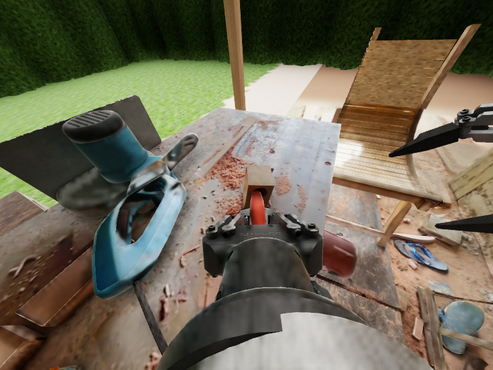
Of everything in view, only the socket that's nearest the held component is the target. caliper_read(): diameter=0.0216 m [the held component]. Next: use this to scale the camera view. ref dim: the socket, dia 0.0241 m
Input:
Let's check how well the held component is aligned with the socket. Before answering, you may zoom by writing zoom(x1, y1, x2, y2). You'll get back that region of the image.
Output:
zoom(210, 150, 310, 250)
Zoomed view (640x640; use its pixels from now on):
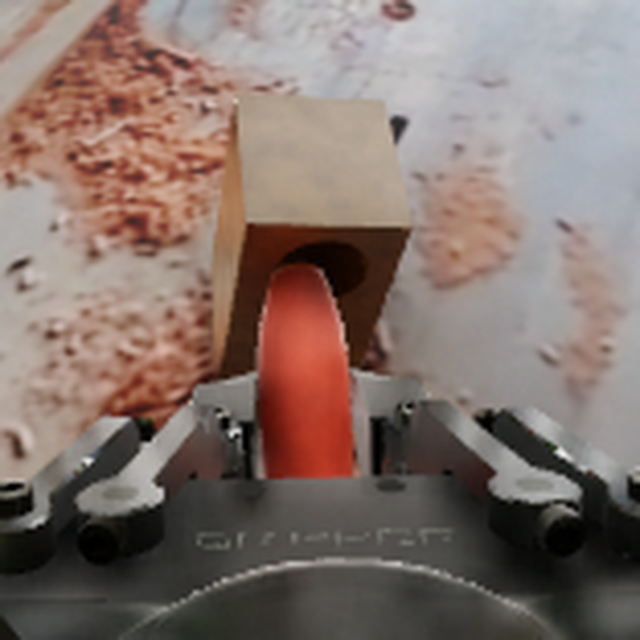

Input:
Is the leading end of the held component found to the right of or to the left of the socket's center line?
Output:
Left

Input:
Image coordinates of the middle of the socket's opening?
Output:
[321, 271]

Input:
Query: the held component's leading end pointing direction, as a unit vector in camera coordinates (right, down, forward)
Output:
[-0.01, -0.81, 0.58]

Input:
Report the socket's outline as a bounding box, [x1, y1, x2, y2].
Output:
[274, 241, 369, 300]

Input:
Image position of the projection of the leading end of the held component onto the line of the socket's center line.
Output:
[322, 275]

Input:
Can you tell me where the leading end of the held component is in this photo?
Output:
[298, 278]

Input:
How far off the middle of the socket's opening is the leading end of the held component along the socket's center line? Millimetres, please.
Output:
1.2 mm

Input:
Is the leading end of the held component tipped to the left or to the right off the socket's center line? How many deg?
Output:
Right, 4°

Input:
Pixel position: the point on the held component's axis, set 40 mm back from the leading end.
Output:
[305, 425]

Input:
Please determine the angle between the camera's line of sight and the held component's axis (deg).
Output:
58°

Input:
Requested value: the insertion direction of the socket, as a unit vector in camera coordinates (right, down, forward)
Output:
[-0.06, -0.75, 0.66]

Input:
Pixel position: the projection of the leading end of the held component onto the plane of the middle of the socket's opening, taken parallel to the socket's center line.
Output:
[297, 274]
